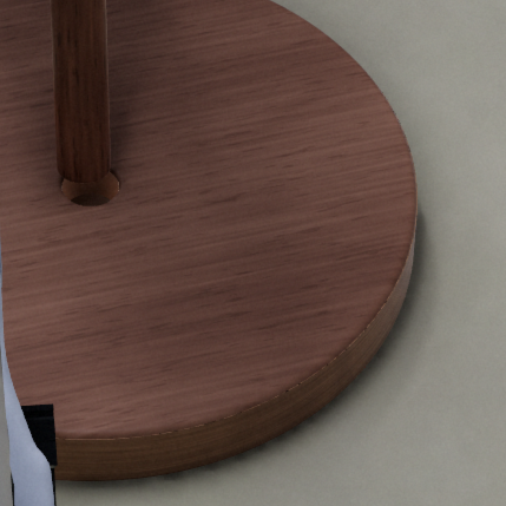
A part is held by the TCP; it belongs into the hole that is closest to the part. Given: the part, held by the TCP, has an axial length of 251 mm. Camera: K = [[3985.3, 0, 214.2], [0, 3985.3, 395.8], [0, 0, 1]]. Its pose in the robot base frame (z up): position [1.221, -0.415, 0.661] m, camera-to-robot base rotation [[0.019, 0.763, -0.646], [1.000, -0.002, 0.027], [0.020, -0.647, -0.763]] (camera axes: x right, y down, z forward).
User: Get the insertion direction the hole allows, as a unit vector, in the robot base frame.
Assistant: [0.00, 0.00, -1.00]

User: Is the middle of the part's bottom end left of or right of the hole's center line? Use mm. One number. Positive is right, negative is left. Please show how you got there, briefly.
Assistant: Bottom at (83, 168), hole at (90, 183)
Gap along the axis ≈ 3.9 mm
Pushed straight in, it lands at (84, 180)
Its miss has a component of 6.4 px left
Scale that way ≈ 4.51 px/mm
Offset = 6.4 / 4.51 = 1.4 mm
Final answer: -1.4

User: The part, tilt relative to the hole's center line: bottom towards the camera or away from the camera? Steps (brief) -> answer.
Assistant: Bottom at (83, 168)
30 mm back along its center line: (79, 56)
If it were straight, that would be at (83, 72)
The difference has a component of 17.6 px away from the camera
At about 3.28 px/mm, that's 17.6 / 3.28 = 5.4 mm
Its rear end leans asin(5.4 / 30) = 10° that way, so its bottom points towards the camera
Final answer: Towards

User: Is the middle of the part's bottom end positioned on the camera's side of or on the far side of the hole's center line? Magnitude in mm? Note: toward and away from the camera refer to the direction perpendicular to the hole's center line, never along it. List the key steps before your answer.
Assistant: Bottom at (83, 168), hole at (90, 183)
Gap along the axis ≈ 3.9 mm
Pushed straight in, it lands at (84, 180)
Its miss has a component of 3.1 px away from the camera
Scale that way ≈ 3.28 px/mm
Offset = 3.1 / 3.28 = 0.9 mm
Final answer: 0.9 mm to the far side

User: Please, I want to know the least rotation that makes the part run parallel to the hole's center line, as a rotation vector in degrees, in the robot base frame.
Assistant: [-1, 10, 0]

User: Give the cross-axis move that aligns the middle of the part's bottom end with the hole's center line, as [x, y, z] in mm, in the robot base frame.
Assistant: [0.9, 1.4, 0.0]

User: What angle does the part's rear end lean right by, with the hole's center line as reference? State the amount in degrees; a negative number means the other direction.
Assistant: -1
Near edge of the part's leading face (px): (83, 184)
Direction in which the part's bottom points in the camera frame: [0.01, 0.77, 0.64]
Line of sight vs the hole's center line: 43°
